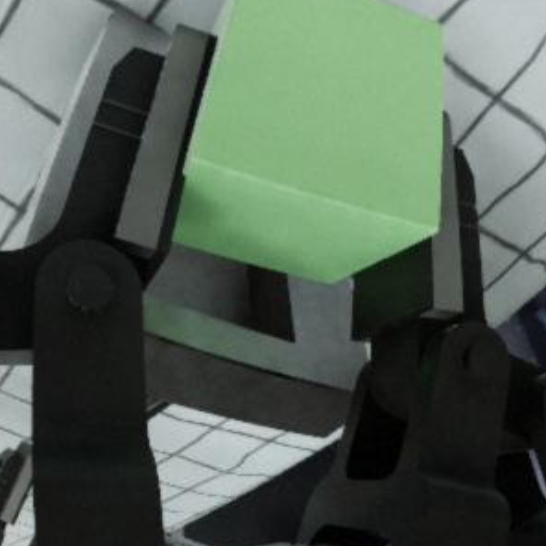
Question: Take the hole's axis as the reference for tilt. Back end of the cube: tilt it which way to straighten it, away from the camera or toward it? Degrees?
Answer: Away from the camera, 32°
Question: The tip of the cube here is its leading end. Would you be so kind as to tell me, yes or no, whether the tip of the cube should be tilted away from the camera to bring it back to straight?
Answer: No
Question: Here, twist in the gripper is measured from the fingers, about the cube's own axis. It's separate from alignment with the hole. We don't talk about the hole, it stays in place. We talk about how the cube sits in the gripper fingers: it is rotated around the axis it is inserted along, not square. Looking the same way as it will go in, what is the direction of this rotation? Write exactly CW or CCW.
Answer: CW
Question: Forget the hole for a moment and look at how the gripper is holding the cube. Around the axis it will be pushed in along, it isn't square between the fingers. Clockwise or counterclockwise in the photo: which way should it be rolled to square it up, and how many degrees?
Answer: counterclockwise, 2 degrees
